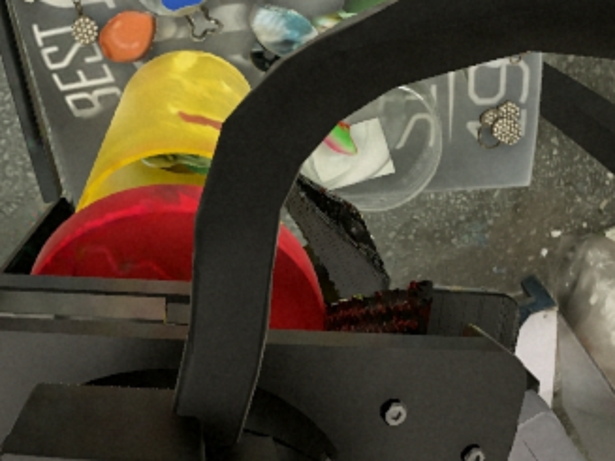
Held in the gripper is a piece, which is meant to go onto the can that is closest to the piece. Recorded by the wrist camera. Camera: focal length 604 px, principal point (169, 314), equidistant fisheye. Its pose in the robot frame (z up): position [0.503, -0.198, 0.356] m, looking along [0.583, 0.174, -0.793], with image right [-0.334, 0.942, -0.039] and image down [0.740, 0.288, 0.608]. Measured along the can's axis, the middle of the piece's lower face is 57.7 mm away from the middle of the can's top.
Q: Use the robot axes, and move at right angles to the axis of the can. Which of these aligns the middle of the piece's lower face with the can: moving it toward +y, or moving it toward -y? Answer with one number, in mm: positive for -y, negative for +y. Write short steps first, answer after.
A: Move to the right ≈ 0.1 mm, along [-0.30, 0.95, 0.00]
Move away from the viewer ≈ 10.5 mm, along [0.95, 0.30, 0.00]
y: 0.1 × 0.95 + 10.5 × 0.3 = 3.2 mm
=> -3.2
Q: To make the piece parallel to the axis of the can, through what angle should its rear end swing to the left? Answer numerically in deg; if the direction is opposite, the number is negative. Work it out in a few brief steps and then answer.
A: Leading end at (173, 319)
10 mm back along its center line: (172, 340)
If it were straight, that would be at (172, 340)
The difference has a component of 0.3 px to the right
At about 3.53 px/mm, that's 0.3 / 3.53 = 0.1 mm
Its rear end leans asin(0.1 / 10) = 1° that way, so its leading end points to the left
=> 1
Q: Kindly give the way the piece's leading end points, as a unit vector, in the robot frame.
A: [0.01, -0.01, -1.00]
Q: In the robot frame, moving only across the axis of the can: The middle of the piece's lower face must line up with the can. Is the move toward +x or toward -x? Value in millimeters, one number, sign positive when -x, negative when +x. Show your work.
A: Move to the right ≈ 0.1 mm, along [-0.30, 0.95, 0.00]
Move away from the viewer ≈ 10.5 mm, along [0.95, 0.30, 0.00]
x: 0.1 × -0.3 + 10.5 × 0.95 = 9.9 mm
=> -9.9
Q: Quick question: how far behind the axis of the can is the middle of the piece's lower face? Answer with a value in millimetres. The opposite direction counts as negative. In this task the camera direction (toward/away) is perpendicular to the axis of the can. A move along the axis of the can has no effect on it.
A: -10.5
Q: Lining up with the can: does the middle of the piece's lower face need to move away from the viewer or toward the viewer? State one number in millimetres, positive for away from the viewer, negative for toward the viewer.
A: 10.5
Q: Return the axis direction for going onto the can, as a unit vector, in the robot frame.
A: [0.00, 0.00, -1.00]
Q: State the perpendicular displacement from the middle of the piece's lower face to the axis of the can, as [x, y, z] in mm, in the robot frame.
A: [10.0, 3.2, 0.0]
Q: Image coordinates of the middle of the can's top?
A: (177, 248)
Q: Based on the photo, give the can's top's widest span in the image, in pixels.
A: 214
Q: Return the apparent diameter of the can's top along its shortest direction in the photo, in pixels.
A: 184
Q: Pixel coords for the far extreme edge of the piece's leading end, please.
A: (167, 420)
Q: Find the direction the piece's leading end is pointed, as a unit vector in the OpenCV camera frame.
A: [0.03, -0.60, 0.80]
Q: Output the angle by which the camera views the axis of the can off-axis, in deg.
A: 31
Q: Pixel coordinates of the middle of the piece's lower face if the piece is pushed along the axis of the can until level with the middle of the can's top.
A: (178, 224)
